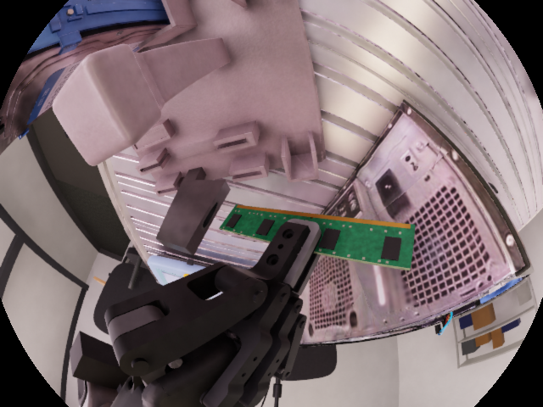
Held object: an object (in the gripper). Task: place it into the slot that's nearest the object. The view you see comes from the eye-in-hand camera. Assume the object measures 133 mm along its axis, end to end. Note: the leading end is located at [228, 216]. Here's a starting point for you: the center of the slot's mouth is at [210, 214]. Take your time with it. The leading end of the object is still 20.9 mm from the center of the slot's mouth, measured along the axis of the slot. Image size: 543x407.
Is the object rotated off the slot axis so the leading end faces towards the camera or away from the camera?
away
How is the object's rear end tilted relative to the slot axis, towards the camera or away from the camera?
towards
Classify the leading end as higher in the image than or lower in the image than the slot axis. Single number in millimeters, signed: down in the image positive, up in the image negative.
-0.2
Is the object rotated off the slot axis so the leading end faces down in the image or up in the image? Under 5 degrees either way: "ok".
ok
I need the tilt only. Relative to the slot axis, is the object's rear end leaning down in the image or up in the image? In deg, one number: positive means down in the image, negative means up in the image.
3
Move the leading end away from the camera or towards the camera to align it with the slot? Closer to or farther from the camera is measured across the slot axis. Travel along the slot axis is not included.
away
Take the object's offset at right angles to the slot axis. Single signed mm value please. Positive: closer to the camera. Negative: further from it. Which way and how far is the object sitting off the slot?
2.2
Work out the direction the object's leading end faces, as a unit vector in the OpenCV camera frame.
[-0.79, -0.08, 0.61]
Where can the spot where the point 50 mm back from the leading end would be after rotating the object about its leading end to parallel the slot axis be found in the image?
[285, 223]
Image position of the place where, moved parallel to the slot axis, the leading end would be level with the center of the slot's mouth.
[208, 214]
